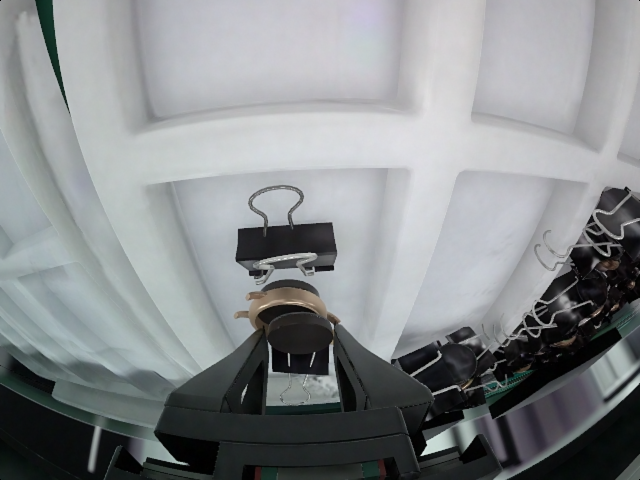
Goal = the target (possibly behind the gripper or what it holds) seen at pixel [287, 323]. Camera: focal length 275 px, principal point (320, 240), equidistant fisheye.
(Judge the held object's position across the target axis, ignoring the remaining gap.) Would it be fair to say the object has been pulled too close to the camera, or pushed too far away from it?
pushed
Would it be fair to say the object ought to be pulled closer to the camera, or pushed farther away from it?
pulled
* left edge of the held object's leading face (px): (268, 329)
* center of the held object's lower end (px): (300, 329)
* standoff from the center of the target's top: 0.5 mm
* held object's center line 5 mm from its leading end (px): (300, 337)
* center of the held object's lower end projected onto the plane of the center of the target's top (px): (300, 328)
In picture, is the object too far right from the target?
Yes
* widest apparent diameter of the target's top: 74 px
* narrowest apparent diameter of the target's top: 40 px
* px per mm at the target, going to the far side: 1.0
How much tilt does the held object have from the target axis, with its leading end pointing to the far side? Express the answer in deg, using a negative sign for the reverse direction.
-1
